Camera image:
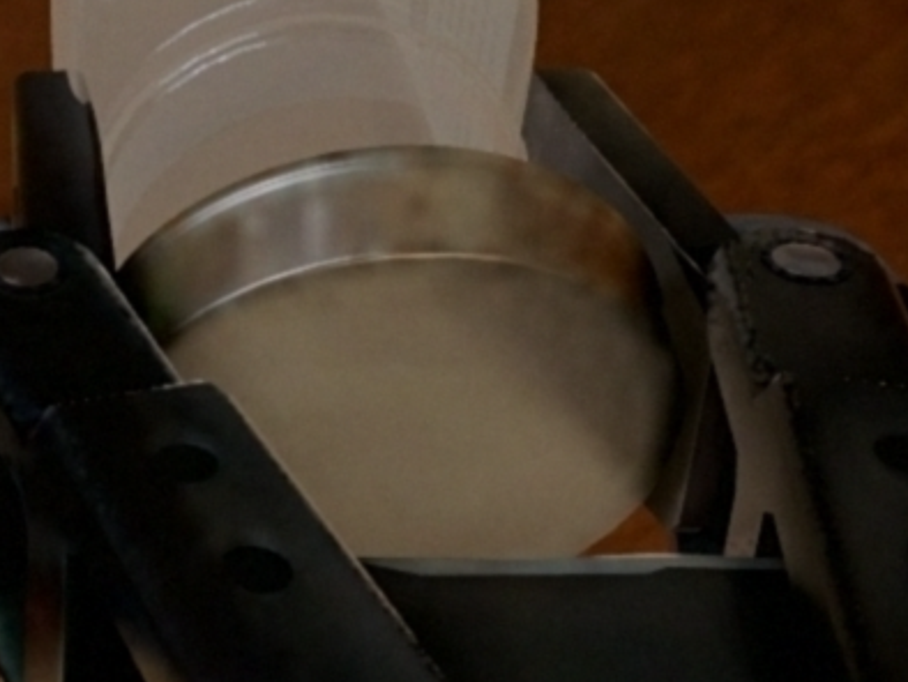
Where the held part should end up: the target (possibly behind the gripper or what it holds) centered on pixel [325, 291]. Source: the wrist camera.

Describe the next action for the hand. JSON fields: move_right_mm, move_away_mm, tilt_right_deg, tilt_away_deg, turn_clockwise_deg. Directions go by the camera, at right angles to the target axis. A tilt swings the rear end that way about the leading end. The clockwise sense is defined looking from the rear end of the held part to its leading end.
{"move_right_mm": -1.7, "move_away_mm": -1.7, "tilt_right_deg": 4, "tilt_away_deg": -11, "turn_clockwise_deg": 0}
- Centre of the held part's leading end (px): (365, 347)
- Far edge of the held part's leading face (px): (417, 508)
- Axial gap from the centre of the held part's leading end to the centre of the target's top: 6.2 mm
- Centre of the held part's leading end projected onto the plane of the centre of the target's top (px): (350, 302)
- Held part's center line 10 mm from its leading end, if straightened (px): (390, 429)
